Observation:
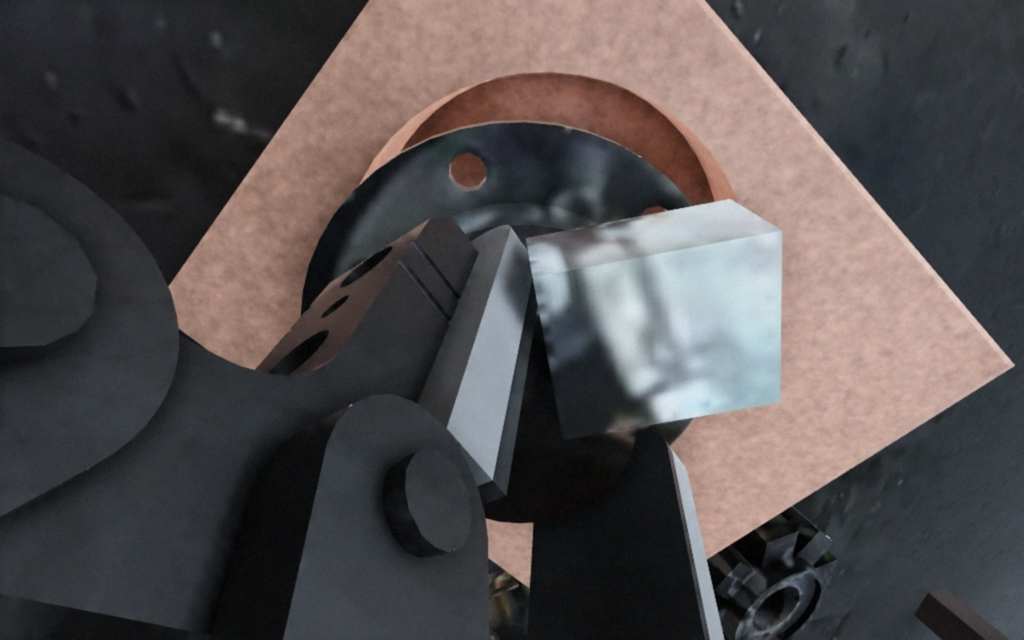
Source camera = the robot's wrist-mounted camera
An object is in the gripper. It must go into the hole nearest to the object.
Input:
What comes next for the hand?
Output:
Swing the object's rear end 6.1 degrees left, pivoting on its leading end. Move the object 3.2 mm right and 4.4 mm toward the camera. Then slide it straight in.
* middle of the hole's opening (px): [539, 291]
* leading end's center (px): [516, 334]
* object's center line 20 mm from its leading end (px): [521, 397]
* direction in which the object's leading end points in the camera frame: [-0.03, -0.42, 0.91]
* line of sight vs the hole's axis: 21.4 degrees
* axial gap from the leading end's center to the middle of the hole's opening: 9.8 mm
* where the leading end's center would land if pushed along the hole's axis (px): [519, 311]
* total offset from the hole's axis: 5.5 mm
